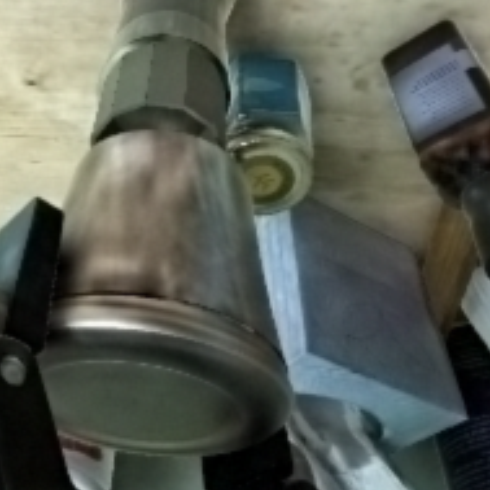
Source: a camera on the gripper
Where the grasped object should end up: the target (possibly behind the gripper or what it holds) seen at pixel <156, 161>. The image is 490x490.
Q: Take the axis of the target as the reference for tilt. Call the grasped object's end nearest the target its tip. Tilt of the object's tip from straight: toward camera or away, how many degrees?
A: Toward, 7°
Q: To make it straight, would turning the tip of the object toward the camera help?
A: No
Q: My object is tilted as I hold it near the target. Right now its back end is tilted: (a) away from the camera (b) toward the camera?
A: a
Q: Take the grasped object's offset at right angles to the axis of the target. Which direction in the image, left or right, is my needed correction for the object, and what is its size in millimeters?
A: Left, 2.2 mm
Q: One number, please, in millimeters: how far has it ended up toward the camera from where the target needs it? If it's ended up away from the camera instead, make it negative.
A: +7.3 mm
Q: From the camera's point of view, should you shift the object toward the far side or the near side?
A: The far side
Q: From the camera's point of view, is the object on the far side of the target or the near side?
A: The near side
